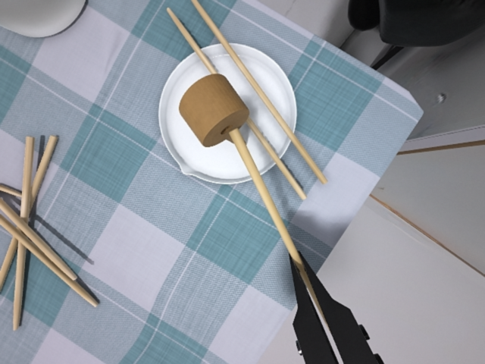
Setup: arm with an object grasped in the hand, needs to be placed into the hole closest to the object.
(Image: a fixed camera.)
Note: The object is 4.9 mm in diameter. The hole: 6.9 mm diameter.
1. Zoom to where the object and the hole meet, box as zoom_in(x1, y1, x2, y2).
zoom_in(200, 80, 300, 180)
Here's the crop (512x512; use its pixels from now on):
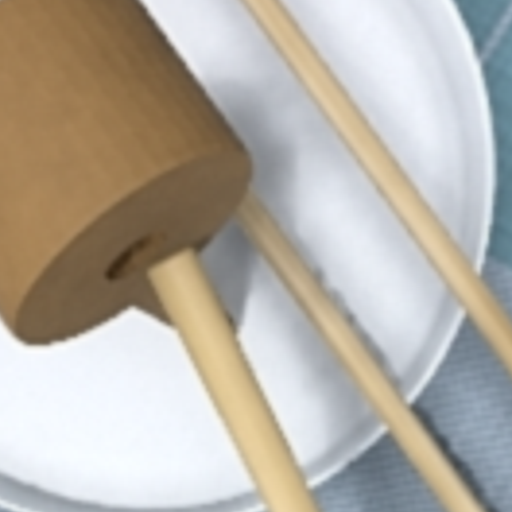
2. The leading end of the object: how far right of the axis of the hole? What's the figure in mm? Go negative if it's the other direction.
2.4
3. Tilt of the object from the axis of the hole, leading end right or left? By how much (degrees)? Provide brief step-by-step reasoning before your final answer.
Leading end at x=168, y=256
20 mm back along its center line: x=260, y=442
If it were straight, that would be at x=293, y=431
The difference has a component of 33.6 px left
At about 10.37 px/mm, that's 33.6 / 10.37 = 3.2 mm
Its tail end leans asin(3.2 / 20) = 9° that way, so its leading end points right
=> Right, 9°
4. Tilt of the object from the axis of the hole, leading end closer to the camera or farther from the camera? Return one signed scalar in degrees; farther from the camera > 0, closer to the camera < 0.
-18
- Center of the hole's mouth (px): x=136, y=256
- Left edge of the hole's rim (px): x=106, y=279
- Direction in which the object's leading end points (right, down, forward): [-0.45, -0.83, -0.33]
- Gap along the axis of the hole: 2.1 mm
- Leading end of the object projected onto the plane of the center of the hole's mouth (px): x=155, y=238
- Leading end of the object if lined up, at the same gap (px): x=149, y=274
